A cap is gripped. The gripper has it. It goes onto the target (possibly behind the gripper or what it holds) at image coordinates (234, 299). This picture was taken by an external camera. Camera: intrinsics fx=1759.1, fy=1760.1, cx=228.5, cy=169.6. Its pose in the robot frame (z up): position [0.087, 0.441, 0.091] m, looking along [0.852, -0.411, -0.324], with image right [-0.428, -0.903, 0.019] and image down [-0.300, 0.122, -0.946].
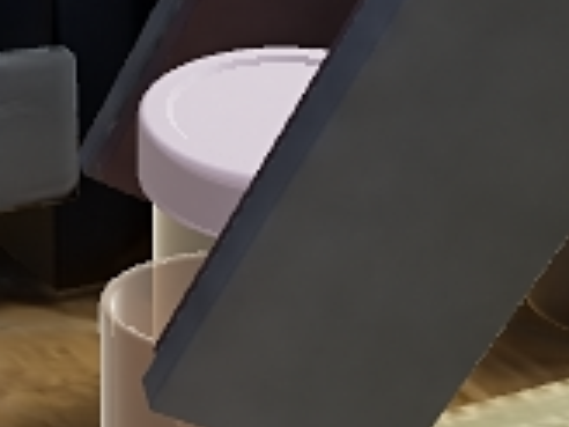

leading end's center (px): (288, 173)
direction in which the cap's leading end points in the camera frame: [-0.01, 0.88, 0.48]
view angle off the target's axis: 67 degrees
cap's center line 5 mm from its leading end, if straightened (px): (290, 111)
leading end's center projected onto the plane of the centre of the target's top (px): (284, 296)

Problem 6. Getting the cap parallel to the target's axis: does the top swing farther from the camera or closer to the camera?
farther

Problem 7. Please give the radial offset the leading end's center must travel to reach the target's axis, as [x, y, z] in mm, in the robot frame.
[1.0, 4.0, 0.0]

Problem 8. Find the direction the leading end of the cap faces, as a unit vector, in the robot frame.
[0.15, -0.08, -0.99]

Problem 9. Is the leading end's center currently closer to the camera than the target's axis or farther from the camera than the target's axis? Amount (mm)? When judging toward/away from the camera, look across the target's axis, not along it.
farther, 1 mm

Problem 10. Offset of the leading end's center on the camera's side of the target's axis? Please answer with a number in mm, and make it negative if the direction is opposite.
-1

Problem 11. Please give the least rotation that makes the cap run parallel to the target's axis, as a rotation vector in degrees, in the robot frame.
[4, 8, 0]

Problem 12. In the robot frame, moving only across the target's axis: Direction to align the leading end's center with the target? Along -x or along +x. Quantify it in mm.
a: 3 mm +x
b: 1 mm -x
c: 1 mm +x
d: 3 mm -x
c
